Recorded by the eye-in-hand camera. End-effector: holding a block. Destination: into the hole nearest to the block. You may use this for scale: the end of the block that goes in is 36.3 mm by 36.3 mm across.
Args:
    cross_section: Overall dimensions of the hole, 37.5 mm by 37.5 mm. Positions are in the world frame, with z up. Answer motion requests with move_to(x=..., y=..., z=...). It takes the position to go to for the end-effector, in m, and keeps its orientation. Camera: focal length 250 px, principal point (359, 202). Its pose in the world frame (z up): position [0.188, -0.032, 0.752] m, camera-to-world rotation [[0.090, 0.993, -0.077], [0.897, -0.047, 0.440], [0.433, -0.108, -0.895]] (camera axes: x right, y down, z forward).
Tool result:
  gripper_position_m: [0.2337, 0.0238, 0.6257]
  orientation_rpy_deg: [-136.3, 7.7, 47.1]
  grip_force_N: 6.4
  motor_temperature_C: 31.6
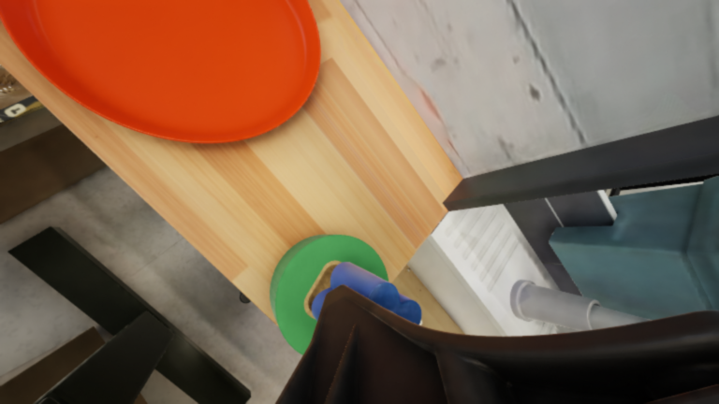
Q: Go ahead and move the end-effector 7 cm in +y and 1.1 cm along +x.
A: move_to(x=0.2447, y=0.0938, z=0.6257)
